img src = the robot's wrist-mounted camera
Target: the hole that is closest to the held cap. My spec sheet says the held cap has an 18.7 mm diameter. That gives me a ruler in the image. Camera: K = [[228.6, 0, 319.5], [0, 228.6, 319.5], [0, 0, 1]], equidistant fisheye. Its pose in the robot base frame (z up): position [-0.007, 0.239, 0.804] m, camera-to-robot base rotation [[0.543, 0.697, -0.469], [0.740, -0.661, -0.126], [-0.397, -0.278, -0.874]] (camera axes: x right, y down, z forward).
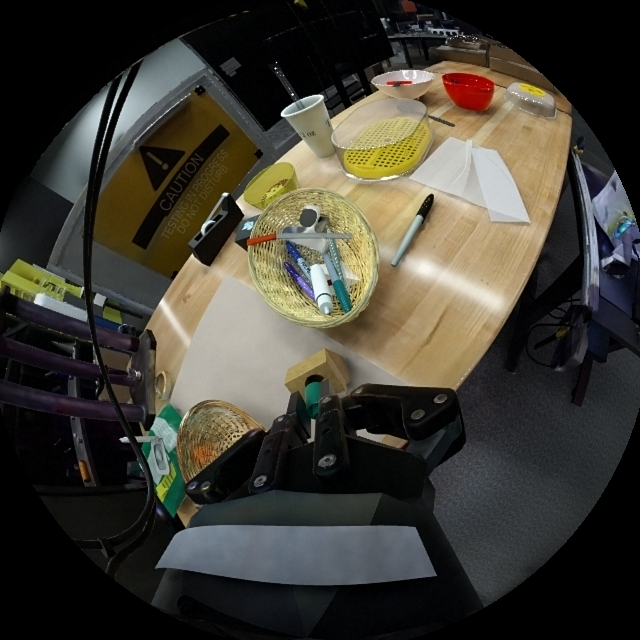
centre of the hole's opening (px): (315, 384)
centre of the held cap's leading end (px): (315, 391)
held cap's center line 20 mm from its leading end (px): (317, 404)
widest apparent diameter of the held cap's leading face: 22 px
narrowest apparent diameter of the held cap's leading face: 19 px
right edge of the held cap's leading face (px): (326, 391)
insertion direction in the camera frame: [-0.01, -0.20, 0.98]
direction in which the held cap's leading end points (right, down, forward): [-0.08, -0.19, 0.98]
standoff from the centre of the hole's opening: 13.0 mm
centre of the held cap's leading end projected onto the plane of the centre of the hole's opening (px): (315, 384)
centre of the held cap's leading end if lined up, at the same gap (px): (315, 391)

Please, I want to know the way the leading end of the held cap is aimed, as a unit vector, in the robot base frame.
[-0.63, -0.06, -0.77]

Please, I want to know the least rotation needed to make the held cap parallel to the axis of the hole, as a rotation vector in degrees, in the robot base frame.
[3, -2, -2]

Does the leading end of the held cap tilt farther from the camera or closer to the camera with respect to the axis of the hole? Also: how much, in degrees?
1° farther

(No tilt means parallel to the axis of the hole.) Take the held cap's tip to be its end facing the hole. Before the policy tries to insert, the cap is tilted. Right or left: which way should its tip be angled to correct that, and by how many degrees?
Right, 4 degrees

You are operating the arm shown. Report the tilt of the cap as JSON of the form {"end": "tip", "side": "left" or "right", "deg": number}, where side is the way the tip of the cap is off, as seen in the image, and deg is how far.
{"end": "tip", "side": "left", "deg": 4}
